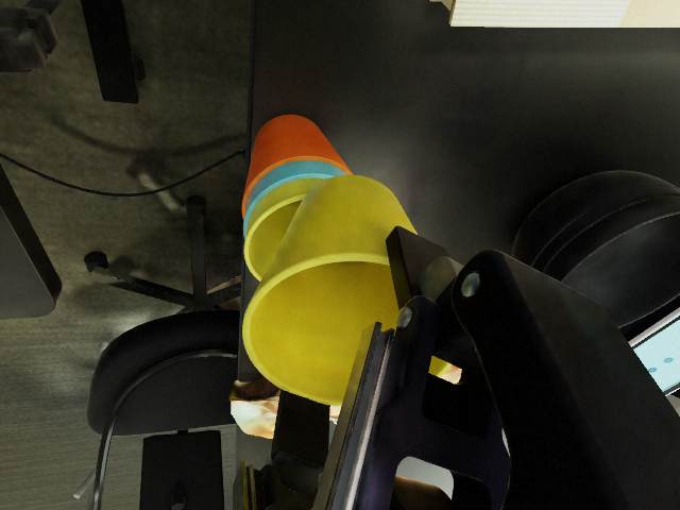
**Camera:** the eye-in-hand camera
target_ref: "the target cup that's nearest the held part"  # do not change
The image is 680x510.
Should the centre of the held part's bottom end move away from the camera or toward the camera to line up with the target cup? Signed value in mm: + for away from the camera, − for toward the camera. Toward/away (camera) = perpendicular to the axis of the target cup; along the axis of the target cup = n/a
21.3
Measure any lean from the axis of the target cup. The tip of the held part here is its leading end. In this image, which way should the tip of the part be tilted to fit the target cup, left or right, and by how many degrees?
Left, 10 degrees
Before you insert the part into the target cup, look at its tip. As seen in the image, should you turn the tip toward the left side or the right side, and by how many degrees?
The left side, 10 degrees
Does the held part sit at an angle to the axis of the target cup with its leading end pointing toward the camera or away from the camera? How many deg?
Away, 11 degrees
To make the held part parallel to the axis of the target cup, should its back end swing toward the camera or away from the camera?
Away
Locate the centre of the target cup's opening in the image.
(313, 250)
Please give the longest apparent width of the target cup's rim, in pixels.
127 px
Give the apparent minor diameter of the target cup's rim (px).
91 px
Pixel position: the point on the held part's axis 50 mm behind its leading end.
(350, 282)
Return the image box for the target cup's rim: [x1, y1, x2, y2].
[248, 198, 373, 291]
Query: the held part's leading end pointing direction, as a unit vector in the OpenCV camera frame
[0.01, -0.59, 0.81]
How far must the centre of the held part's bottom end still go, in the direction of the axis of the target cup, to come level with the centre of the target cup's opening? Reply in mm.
9.1 mm
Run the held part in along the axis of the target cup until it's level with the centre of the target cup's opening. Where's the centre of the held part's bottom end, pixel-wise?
(346, 211)
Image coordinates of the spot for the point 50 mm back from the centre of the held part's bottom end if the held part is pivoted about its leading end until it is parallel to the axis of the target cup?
(374, 292)
